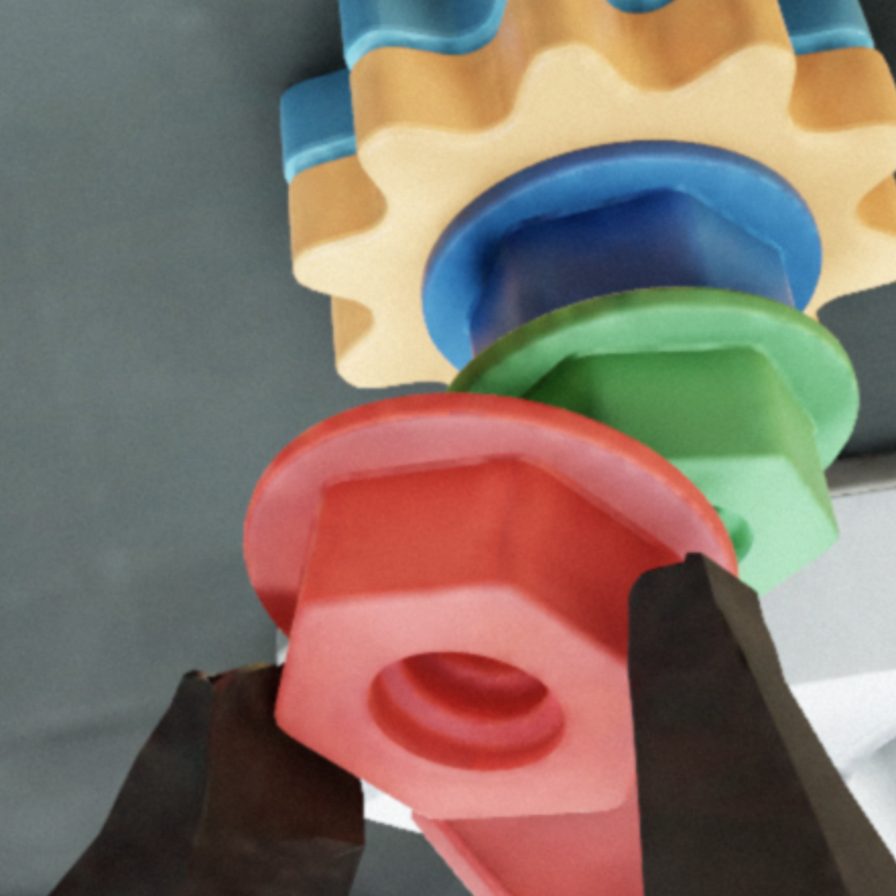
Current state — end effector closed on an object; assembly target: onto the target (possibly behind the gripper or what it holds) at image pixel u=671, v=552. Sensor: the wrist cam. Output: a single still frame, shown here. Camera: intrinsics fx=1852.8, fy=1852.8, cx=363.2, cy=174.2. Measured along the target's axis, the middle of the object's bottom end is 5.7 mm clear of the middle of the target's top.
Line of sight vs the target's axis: 61°
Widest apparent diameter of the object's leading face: 495 px
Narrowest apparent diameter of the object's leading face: 310 px
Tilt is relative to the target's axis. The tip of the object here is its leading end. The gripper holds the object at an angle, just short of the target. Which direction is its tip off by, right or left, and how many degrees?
Right, 13 degrees
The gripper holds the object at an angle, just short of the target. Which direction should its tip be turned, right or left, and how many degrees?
Left, 13 degrees
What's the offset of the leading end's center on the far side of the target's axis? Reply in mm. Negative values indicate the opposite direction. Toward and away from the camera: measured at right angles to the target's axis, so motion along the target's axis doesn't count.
-13.1
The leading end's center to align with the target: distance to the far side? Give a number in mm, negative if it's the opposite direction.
+13.1
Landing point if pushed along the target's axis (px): (479, 490)
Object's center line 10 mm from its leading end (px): (470, 680)
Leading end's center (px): (488, 560)
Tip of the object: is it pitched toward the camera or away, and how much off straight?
Away, 10°
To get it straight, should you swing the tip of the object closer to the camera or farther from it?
closer
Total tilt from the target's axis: 16°
